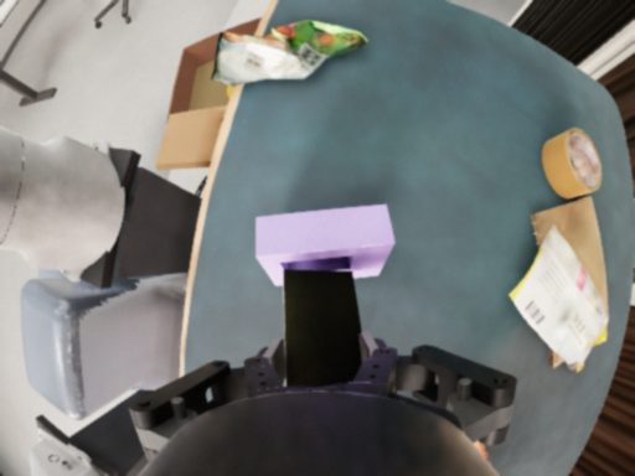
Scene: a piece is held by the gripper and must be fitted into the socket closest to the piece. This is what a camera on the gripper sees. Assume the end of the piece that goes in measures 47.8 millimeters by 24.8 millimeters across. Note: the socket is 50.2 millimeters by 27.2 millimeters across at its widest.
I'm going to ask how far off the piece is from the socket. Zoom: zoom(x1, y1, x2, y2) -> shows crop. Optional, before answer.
zoom(200, 240, 410, 450)
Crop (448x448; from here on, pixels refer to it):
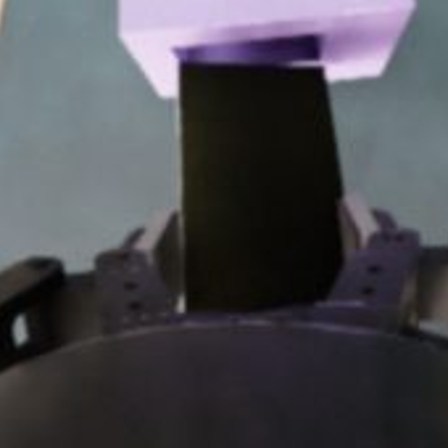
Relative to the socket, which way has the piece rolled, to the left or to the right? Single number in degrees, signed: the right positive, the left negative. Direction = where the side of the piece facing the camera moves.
14
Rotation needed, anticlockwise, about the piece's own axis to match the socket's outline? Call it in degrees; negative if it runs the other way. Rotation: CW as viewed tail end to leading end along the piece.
14
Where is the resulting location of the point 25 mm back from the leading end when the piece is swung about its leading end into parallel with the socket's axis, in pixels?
(253, 155)
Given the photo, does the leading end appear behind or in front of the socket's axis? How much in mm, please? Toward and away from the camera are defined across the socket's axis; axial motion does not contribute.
Unclear from this view: somewhere between 4.0 mm in front and 7.0 mm behind. I'd look again from closer, or from another side.
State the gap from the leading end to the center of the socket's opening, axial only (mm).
9.9
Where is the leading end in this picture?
(246, 82)
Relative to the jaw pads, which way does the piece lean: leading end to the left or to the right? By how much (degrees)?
0°
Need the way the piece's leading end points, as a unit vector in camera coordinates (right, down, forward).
[-0.07, -0.80, 0.59]
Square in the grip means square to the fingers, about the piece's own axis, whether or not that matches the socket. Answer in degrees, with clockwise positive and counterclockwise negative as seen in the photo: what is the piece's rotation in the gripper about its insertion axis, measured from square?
+14°
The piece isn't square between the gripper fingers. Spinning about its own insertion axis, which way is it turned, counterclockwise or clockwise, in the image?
clockwise
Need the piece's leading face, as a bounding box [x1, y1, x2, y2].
[172, 60, 324, 100]
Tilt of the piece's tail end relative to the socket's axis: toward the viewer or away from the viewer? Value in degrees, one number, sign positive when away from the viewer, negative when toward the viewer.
-11
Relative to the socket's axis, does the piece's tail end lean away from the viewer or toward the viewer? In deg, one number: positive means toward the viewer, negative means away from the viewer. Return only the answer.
11
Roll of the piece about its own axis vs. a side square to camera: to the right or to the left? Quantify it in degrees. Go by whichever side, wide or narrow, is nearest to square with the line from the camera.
12° right
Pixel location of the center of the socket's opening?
(250, 54)
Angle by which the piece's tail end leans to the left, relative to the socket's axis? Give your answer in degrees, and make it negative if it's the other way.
1
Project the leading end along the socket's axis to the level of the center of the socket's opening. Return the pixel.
(243, 54)
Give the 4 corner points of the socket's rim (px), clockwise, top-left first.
(171, 47), (325, 32), (320, 60), (183, 73)
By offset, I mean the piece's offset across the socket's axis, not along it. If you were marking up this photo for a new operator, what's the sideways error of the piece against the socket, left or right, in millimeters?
Left, 2.1 mm
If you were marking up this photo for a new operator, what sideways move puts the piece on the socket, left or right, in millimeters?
Right, 2.1 mm
